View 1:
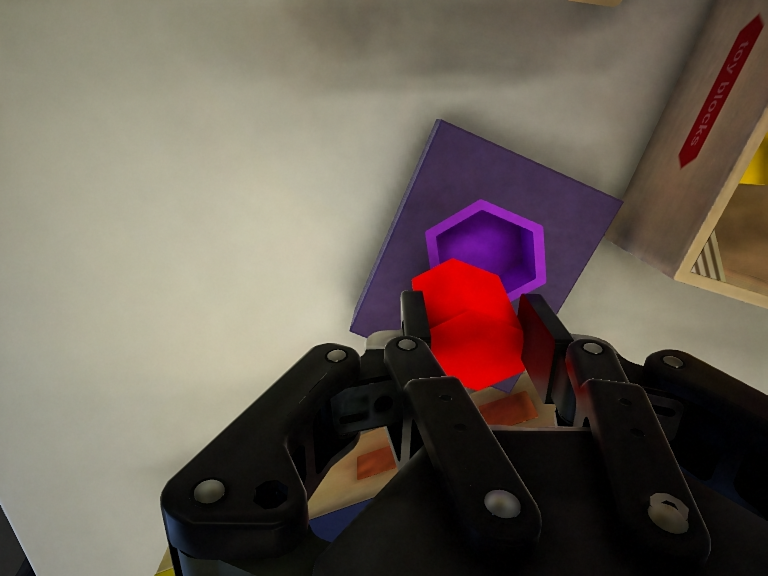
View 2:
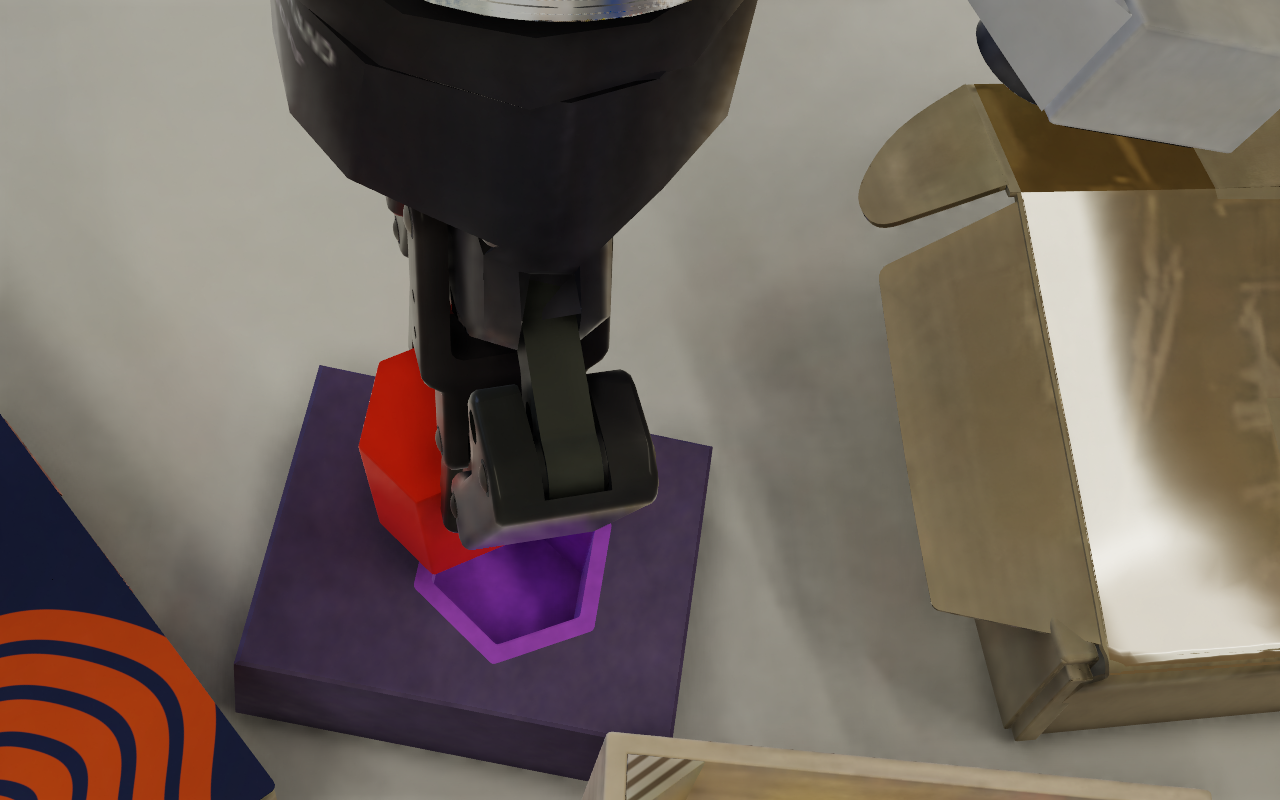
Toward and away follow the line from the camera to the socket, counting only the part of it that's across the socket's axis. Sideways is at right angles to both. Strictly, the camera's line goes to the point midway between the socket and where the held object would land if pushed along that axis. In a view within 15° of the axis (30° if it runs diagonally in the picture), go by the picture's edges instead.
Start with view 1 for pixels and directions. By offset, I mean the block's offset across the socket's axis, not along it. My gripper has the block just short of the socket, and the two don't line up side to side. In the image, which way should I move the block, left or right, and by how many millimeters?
Right, 17.5 mm

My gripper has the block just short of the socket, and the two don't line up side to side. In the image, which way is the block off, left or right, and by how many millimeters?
Left, 17.5 mm

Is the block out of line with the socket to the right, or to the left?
left

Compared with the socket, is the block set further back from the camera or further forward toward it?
Further back

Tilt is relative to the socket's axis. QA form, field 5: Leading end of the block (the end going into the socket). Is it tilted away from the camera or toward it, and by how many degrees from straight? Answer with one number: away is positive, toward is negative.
-10°

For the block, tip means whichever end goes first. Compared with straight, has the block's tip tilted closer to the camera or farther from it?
Closer to the camera.

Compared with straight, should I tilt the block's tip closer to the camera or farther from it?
Farther from the camera.
